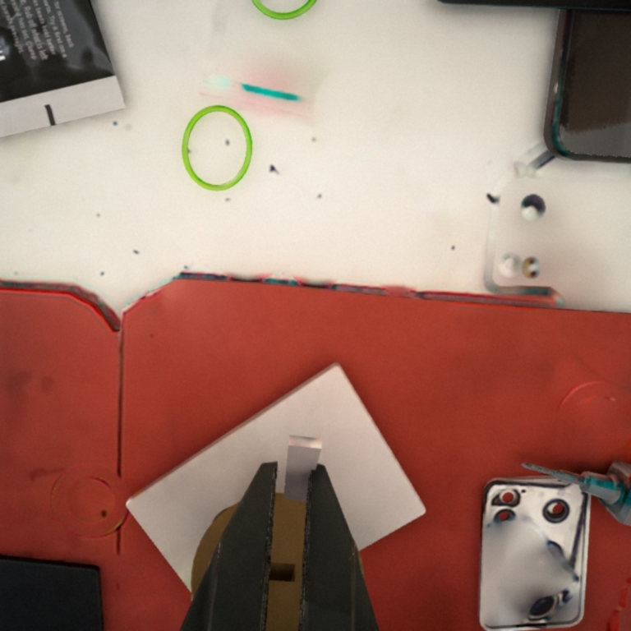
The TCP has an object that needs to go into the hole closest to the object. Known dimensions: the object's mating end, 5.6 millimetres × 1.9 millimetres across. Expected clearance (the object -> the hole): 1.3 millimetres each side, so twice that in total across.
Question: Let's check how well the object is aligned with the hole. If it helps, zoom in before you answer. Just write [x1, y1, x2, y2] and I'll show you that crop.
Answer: [170, 360, 440, 630]
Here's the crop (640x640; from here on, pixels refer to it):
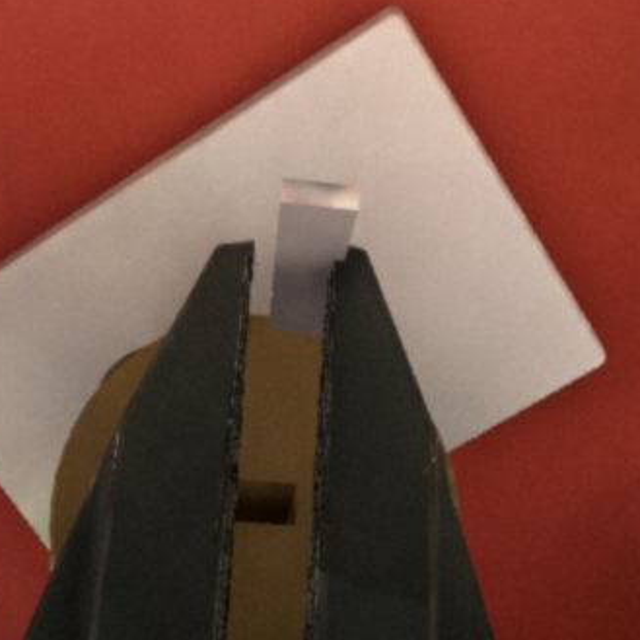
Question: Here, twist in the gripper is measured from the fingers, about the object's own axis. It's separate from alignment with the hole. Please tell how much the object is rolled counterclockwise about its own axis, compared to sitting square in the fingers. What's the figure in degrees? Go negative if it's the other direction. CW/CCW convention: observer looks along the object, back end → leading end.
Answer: -1
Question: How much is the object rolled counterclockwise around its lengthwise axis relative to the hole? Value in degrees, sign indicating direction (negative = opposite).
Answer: -1
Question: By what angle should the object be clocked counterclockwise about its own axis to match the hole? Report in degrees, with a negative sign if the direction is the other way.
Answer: 1
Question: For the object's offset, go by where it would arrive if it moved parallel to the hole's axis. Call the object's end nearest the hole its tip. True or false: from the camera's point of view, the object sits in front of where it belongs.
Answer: False
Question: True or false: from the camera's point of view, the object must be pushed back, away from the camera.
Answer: False
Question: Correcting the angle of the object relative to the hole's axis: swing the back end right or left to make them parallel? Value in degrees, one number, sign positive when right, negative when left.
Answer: 0
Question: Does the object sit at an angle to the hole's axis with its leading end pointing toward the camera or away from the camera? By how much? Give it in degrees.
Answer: Away, 9°
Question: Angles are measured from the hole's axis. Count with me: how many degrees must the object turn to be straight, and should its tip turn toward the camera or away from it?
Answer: 9 degrees, toward the camera.
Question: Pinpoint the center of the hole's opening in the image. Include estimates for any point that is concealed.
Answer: (259, 501)
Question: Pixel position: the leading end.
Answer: (298, 325)
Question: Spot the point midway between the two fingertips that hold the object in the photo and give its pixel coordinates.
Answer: (309, 250)
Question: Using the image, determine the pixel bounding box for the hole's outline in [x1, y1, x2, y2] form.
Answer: [219, 477, 297, 526]
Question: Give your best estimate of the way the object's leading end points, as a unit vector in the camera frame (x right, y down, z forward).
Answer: [-0.09, 0.58, 0.81]
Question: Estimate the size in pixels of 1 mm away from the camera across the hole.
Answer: 9.5
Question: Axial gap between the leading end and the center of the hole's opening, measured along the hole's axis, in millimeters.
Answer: 32.4 mm
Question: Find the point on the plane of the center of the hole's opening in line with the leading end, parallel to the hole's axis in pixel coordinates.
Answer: (266, 464)
